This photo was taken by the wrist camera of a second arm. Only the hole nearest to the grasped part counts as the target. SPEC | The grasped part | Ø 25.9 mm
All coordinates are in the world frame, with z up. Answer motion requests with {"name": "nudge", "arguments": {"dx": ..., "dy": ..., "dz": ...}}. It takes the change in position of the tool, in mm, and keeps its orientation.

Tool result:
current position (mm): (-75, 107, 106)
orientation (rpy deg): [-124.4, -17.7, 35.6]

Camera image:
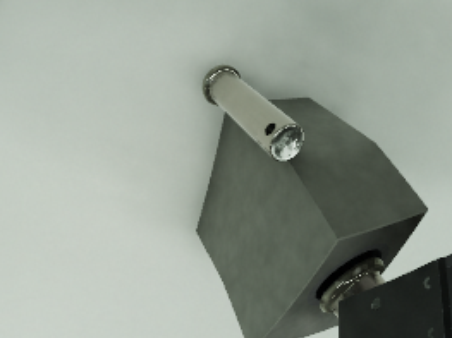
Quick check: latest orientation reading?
[-124.4, -17.7, 35.6]
